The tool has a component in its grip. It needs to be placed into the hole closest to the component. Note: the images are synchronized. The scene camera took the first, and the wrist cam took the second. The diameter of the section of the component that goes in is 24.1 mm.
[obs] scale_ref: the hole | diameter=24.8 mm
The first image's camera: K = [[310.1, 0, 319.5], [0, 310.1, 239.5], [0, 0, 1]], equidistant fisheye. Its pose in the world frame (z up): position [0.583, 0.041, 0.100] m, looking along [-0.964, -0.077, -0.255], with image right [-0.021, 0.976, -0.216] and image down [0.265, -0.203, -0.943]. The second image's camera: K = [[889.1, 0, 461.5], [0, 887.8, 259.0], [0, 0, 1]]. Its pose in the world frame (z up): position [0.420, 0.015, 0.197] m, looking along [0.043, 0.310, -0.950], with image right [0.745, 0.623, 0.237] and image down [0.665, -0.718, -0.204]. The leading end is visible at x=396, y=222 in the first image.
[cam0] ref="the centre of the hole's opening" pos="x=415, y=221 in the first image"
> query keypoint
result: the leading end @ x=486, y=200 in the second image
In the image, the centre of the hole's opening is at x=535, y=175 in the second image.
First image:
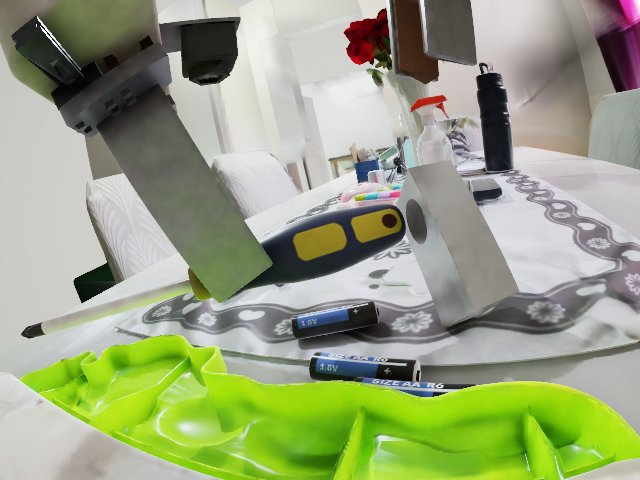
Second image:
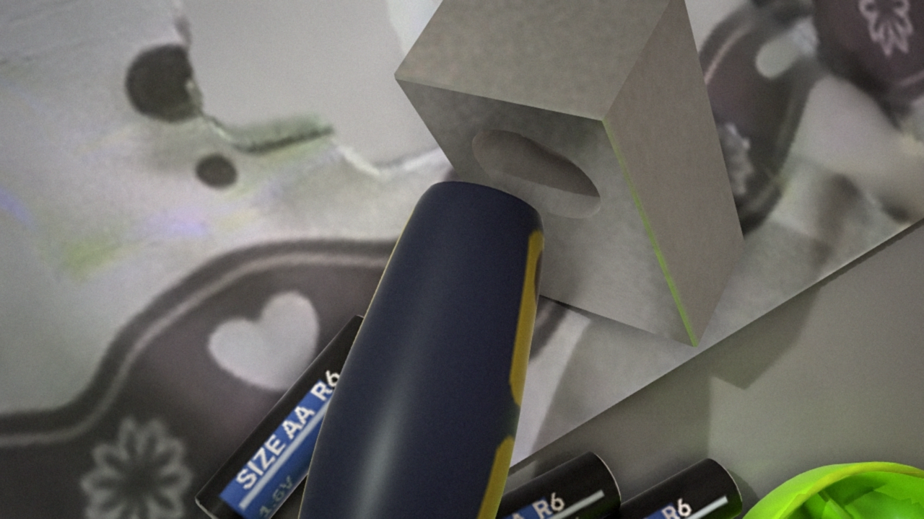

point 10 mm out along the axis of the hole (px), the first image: x=399, y=226
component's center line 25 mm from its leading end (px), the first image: x=356, y=234
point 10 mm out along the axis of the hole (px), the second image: x=508, y=222
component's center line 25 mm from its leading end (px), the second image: x=446, y=340
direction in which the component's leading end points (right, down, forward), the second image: [0.27, -0.92, 0.29]
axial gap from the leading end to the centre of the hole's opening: 9 mm
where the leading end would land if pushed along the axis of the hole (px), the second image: x=511, y=157
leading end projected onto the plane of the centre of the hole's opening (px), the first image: x=411, y=218
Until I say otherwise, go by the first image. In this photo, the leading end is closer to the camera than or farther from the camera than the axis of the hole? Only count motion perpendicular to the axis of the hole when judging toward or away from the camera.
farther
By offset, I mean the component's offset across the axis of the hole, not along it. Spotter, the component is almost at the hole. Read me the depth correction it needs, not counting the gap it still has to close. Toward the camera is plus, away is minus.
+5 mm
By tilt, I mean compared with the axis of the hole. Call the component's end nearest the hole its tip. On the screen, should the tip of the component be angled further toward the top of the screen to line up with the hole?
No
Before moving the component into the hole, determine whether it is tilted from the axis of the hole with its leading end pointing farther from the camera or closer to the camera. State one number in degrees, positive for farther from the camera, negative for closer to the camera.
13
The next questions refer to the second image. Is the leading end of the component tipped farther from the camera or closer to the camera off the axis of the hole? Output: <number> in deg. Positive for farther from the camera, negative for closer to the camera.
0
